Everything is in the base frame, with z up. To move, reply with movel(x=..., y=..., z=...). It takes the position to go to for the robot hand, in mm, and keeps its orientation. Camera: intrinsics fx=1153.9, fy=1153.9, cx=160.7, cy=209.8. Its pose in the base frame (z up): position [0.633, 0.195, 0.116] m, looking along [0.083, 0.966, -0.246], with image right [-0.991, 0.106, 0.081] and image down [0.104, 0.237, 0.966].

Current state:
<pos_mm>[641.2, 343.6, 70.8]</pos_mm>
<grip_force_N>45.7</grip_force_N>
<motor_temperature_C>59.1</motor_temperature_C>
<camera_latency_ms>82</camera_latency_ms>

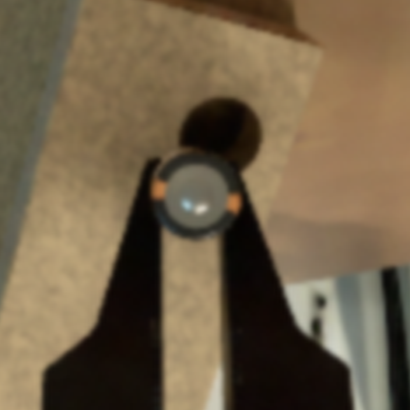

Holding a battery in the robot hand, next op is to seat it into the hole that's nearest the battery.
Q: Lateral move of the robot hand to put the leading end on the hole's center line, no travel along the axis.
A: movel(x=634.5, y=342.0, z=65.9)
